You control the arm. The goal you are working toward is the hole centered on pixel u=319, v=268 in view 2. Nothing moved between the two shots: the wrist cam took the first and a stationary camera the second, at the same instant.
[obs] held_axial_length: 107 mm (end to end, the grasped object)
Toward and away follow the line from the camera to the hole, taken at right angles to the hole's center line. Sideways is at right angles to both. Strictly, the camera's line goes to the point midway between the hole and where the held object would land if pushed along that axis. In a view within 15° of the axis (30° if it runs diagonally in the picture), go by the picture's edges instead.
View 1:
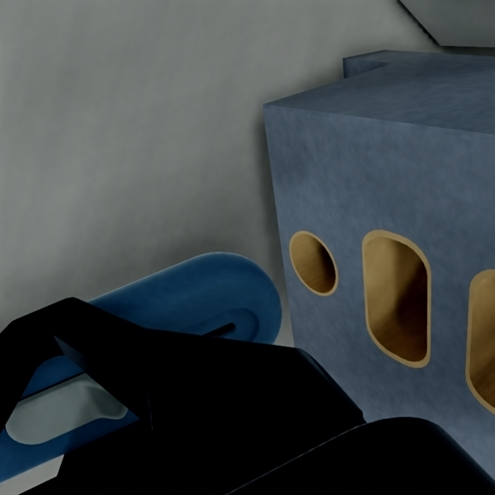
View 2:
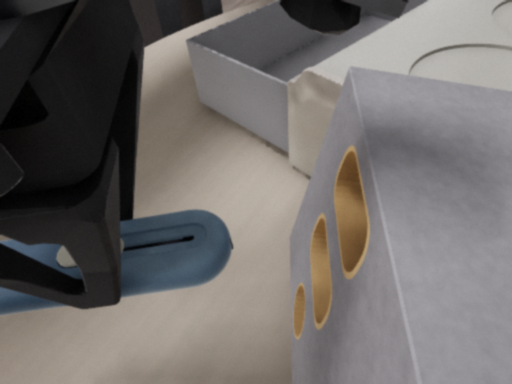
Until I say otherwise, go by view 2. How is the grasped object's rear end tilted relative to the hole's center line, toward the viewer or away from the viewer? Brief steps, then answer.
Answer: If it were straight, the grasped object would be seen about 88° from end-on
It's seen about 98° from end-on
Its rear end leans 98 - 88 = 10° away from the viewer, so its leading end points toward the viewer
So: Away
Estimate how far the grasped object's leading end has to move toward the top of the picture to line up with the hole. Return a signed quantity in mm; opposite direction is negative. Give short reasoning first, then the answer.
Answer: Leading end at (231, 240), hole at (319, 268)
Gap along the axis ≈ 30.3 mm
Pushed straight in, it lands at (310, 250)
Its miss has a component of 16.6 px toward the top of the picture
Scale that way ≈ 2.83 px/mm
Offset = 16.6 / 2.83 = 5.9 mm
So: -5.9
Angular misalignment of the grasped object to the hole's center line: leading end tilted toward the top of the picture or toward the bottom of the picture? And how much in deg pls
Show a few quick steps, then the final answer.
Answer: Leading end at (231, 240)
50 mm back along its center line: (102, 261)
If it were straight, that would be at (94, 224)
The difference has a component of 36.0 px toward the bottom of the picture
At about 2.74 px/mm, that's 36.0 / 2.74 = 13.1 mm
Its rear end leans asin(13.1 / 50) = 15° that way, so its leading end points toward the top of the picture
So: Up, 15 deg
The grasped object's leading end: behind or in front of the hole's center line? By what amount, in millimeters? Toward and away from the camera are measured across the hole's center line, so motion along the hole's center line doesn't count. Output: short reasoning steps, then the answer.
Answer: View 2: leading end at (231, 240), hole at (319, 268)
View 1: leading end at (276, 291), hole at (395, 300)
Let g be the gap along the axis, d the offset away from view 2's camera, and s the offset downward in view 2
s ≈ -5.9 mm
In view 2 it looks 33.2 mm out along the axis: 0.97 g + 0.25 d + 0.01 s = 33.2
In view 1 it looks -16.5 mm across the axis (down is positive): -0.99 d + 0.17 s = -16.5
Solving: g = 30.3 mm, d = 15.7 mm
So: Behind, 15.7 mm
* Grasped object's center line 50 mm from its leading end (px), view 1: (70, 380)
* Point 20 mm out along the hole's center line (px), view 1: (341, 335)
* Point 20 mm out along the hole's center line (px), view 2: (261, 261)
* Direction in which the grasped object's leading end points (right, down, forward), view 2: [0.98, -0.16, -0.07]
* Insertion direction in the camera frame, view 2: [0.99, 0.13, 0.08]
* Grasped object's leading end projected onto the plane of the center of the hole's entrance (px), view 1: (364, 244)
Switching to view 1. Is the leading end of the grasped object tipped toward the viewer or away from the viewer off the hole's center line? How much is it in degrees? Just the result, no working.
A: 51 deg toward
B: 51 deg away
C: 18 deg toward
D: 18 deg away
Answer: C
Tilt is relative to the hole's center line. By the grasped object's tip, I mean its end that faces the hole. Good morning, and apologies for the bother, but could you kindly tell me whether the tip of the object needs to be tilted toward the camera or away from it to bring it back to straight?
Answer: Away
